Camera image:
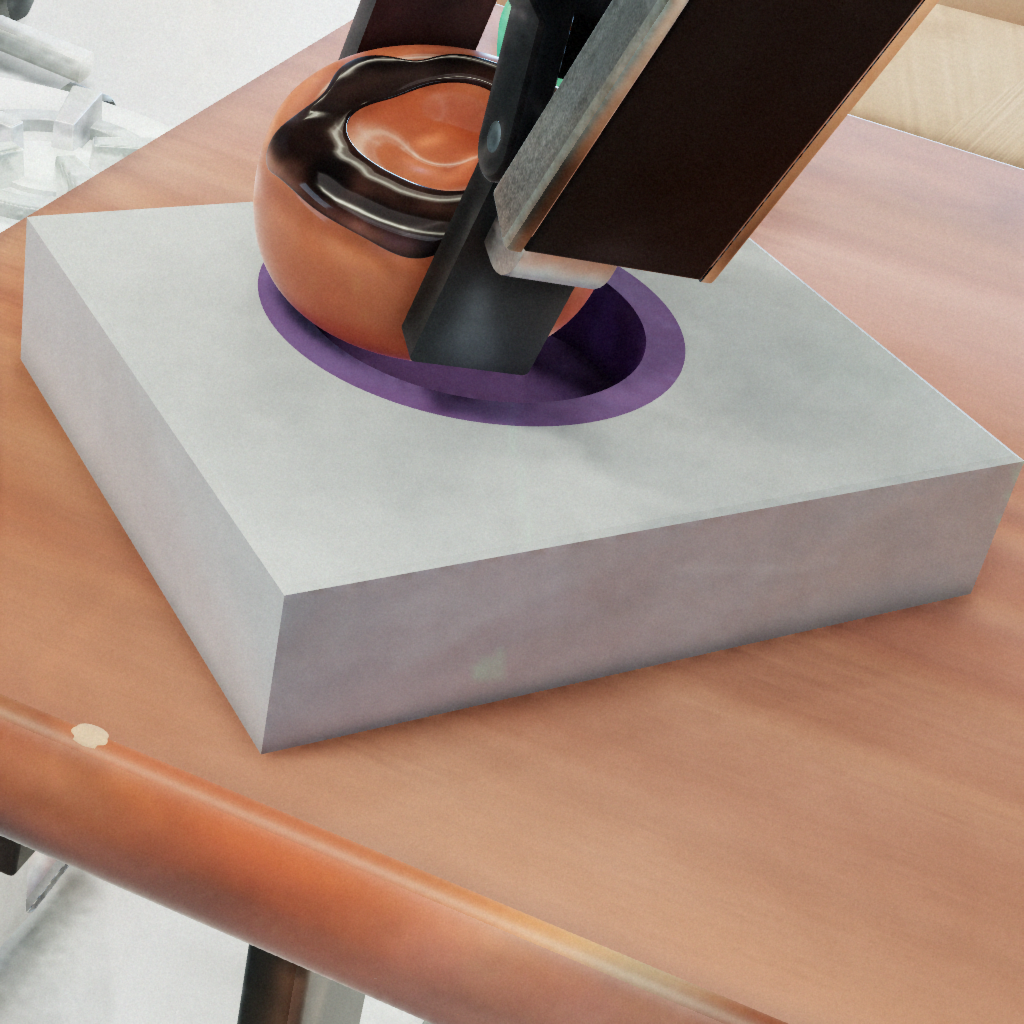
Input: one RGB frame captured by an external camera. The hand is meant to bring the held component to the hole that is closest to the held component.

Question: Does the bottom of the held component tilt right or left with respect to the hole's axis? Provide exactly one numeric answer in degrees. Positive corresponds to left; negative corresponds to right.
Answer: -2.7
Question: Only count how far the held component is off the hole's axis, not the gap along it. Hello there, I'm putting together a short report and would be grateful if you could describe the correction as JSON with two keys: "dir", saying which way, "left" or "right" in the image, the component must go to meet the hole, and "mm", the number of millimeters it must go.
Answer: {"dir": "right", "mm": 9.5}
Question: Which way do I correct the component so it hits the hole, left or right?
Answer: right
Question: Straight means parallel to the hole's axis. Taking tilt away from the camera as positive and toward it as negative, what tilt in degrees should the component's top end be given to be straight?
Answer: +14.7°
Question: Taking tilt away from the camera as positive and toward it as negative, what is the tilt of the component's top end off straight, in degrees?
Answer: -14.7°
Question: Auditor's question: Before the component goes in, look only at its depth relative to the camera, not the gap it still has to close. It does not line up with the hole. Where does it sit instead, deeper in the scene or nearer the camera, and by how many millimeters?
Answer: Deeper in the scene, 1.5 mm
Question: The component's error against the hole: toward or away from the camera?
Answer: Away
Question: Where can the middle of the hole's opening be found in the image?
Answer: x=474, y=308
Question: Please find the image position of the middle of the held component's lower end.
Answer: x=429, y=251
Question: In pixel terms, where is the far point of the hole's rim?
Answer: x=486, y=233
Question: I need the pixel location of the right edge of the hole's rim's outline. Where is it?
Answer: x=646, y=341
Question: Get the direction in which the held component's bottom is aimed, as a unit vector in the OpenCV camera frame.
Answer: [-0.12, 0.66, 0.75]
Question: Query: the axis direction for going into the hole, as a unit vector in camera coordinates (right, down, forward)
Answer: [-0.18, 0.81, 0.55]
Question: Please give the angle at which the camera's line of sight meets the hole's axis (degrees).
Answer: 62.5
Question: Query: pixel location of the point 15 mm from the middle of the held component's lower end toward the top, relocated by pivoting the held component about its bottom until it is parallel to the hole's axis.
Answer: x=443, y=172
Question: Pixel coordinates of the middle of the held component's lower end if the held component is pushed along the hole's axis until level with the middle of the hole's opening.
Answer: x=421, y=294
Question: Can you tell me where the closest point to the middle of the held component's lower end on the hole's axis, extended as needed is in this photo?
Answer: x=482, y=266
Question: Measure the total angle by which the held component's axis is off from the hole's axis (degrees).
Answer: 14.9
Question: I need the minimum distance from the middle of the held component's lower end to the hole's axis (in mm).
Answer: 9.7
